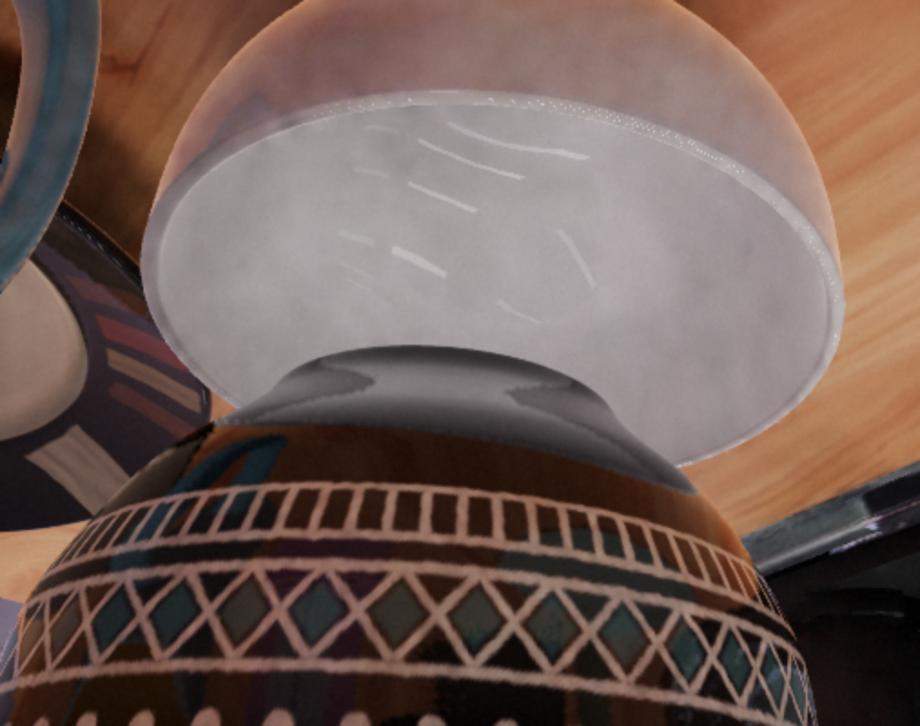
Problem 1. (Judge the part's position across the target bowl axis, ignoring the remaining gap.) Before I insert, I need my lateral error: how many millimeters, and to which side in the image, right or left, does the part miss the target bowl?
6.7 mm, left
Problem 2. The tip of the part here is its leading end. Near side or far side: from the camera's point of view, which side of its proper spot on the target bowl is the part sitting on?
Near side
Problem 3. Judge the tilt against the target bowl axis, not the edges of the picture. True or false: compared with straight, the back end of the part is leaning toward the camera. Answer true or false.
false
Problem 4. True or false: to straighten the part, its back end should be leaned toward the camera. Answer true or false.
true
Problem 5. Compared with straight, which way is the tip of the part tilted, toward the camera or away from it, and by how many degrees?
Toward the camera, 6°
